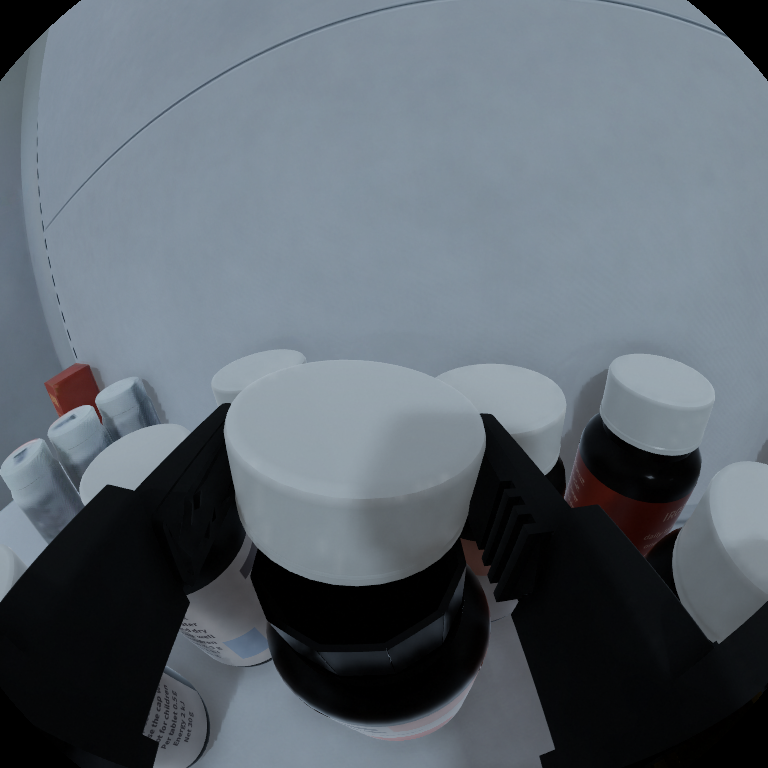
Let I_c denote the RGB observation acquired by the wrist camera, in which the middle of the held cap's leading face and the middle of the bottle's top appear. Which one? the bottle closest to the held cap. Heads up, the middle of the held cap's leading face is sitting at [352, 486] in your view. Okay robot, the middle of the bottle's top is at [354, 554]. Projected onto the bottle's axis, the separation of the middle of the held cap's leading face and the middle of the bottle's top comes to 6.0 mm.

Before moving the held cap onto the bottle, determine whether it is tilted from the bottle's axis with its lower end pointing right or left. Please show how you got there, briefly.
Lower end at [352, 486]
10 mm back along its center line: [354, 447]
If it were straight, that would be at [344, 448]
The difference has a component of 10.0 px right
At about 5.23 px/mm, that's 10.0 / 5.23 = 1.9 mm
Its back end leans asin(1.9 / 10) = 11° that way, so its lower end points left
=> Left

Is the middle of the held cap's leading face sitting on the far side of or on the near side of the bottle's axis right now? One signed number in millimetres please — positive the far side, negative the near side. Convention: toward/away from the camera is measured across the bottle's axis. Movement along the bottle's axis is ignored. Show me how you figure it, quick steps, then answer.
Lower end at [352, 486], bottle at [354, 554]
Gap along the axis ≈ 6.0 mm
Pushed straight on, it lands at [357, 505]
Its miss has a component of 45.9 px to the far side
Scale that way ≈ 3.63 px/mm
Offset = 45.9 / 3.63 = 12.6 mm
=> 12.6
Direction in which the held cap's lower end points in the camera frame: [-0.08, 0.90, 0.42]
